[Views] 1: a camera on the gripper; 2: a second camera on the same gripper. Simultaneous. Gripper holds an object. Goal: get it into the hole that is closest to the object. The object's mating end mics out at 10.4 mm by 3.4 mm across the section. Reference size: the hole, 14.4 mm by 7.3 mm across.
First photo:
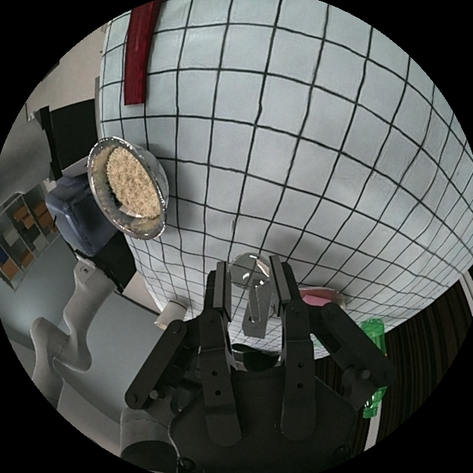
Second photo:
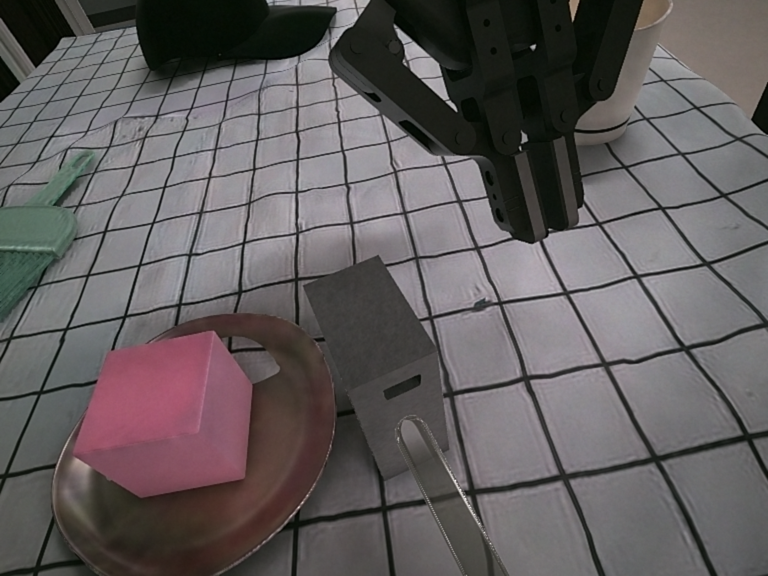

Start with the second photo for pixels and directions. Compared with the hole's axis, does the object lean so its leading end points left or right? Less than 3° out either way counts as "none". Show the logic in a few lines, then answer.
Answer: Leading end at [404, 419]
30 mm back along its center line: [453, 511]
If it were straight, that would be at [451, 513]
The difference has a component of 2.6 px right
At about 3.81 px/mm, that's 2.6 / 3.81 = 0.7 mm
Its back end leans asin(0.7 / 30) = 1° that way, so its leading end points left
Final answer: none
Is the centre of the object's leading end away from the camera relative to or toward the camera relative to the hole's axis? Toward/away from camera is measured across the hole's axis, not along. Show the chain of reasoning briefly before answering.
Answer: The second photo: leading end at [404, 419], hole at [402, 387]
The first photo: leading end at [256, 321], hole at [254, 319]
Let g be the gap along the axis, d the offset away from the second photo's camera, and s the offset to the right in the second photo
s ≈ -4.1 mm
In the second photo it looks 8.7 mm out along the axis: 0.87 g + 0.5 d + 0.01 s = 8.7
In the first photo it looks -3.3 mm out along the axis: 0.37 g + 0.92 d + 0.15 s = -3.3
Solving: g = 15.2 mm, d = -9.1 mm
Final answer: Toward
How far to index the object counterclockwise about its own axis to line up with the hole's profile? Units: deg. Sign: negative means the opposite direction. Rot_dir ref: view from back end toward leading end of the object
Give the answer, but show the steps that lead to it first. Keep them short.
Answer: Across its leading end, its midline runs from [394, 426] to [414, 412]
Matched to the hole, that would run from [393, 424] to [415, 414]
So it's rolled about 19° counterclockwise
Final answer: -19
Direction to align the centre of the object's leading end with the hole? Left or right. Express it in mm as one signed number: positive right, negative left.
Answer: 4.1
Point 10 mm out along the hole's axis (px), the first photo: [253, 316]
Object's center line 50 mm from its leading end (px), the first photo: [254, 304]
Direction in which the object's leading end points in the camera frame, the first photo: [0.14, 0.74, 0.66]
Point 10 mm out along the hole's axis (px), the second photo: [415, 411]
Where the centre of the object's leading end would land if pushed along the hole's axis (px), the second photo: [385, 380]
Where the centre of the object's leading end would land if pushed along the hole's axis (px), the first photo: [256, 325]
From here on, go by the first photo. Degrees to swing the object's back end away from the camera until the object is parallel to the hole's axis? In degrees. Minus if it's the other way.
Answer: 1
